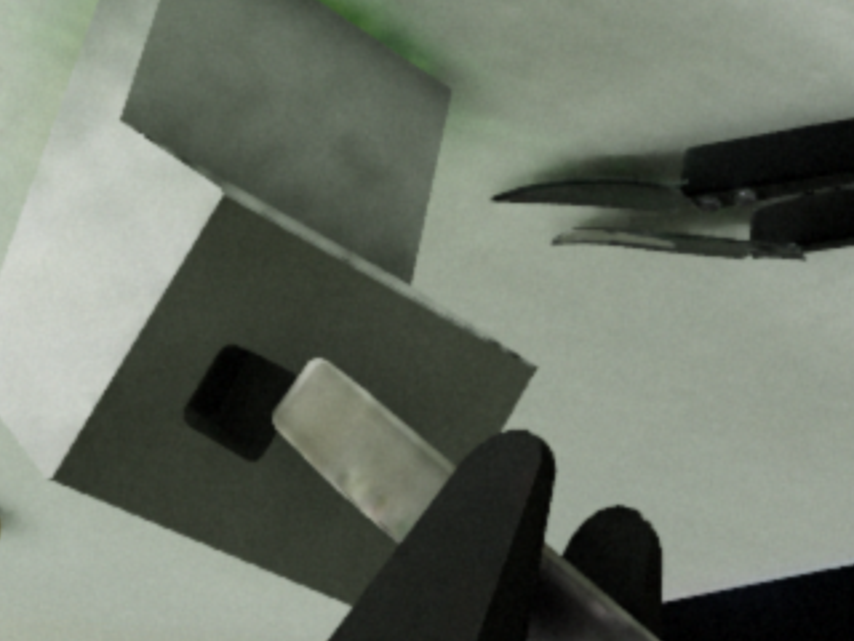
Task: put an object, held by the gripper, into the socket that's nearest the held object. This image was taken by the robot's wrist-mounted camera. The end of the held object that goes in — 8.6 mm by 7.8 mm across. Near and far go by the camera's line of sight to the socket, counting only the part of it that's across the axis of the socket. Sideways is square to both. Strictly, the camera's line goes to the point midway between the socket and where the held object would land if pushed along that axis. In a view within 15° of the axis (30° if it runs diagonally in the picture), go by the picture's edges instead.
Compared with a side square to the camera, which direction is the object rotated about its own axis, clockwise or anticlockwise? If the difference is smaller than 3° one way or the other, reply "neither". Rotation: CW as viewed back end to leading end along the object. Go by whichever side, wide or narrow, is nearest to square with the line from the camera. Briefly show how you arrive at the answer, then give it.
Across its leading end, its midline runs from (275, 426) to (324, 358)
Square to the camera, that would run from (272, 424) to (327, 360)
So it's rolled about 5° anticlockwise
Answer: anticlockwise

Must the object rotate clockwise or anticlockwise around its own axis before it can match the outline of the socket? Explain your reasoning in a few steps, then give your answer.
Across its leading end, its midline runs from (275, 426) to (324, 358)
Matched to the socket, that would run from (278, 428) to (321, 356)
So it's rolled about 7° clockwise
Answer: anticlockwise

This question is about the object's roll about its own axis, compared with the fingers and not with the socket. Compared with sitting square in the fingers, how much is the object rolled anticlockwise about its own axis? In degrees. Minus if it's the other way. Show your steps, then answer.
Across its leading end, its midline runs from (275, 426) to (324, 358)
Square in the fingers, that would run from (274, 426) to (325, 359)
So it's rolled about 1° anticlockwise
Answer: 1

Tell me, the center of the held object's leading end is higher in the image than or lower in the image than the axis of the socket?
higher

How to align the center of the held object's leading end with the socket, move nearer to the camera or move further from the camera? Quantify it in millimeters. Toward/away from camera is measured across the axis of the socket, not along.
further, 5.1 mm

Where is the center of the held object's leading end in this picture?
(300, 392)

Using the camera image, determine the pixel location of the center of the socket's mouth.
(242, 402)

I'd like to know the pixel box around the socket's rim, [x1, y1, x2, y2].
[184, 345, 300, 461]

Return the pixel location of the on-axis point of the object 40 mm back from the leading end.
(522, 586)

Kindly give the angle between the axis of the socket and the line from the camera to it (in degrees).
32°

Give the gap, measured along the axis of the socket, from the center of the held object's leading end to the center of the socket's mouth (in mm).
14.8 mm

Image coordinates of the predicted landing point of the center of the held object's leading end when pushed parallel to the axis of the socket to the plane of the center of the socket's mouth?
(238, 340)
